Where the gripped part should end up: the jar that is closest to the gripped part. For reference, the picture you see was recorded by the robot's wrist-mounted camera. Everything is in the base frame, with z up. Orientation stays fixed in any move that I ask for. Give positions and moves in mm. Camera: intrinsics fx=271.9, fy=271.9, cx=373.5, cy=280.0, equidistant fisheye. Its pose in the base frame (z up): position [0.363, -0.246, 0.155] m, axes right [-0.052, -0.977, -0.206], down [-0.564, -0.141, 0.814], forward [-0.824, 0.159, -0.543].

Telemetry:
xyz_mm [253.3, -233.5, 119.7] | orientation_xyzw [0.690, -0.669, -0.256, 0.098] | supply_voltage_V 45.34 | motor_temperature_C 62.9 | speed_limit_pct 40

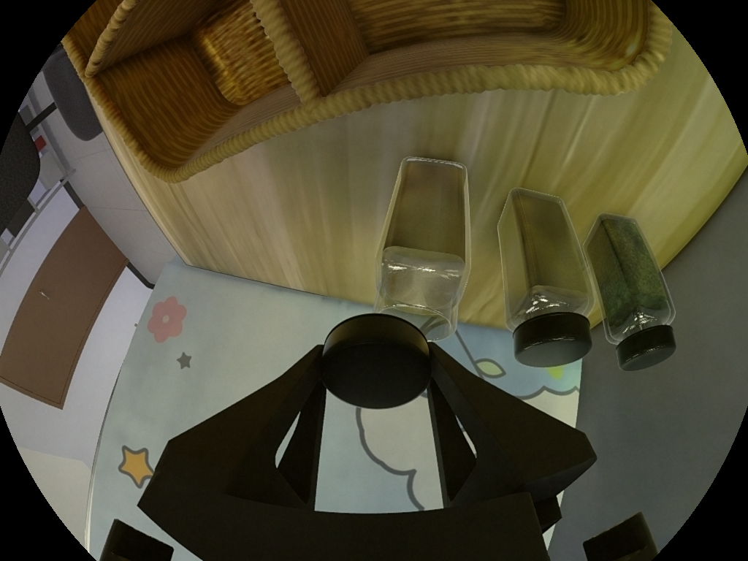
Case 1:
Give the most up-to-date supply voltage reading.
45.34 V
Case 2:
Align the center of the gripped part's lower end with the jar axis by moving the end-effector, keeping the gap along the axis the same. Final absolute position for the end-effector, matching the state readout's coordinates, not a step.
[252.3, -246.6, 119.7]
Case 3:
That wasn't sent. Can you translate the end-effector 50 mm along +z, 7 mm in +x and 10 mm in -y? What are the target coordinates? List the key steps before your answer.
Now at [253.3, -233.5, 119.7]
Move by [7.0, -10.0, 50.0]
x: 253.3 + 7.0 = 260.3
y: -233.5 - 10.0 = -243.5
z: 119.7 + 50.0 = 169.7
Answer: [260.3, -243.5, 169.7]
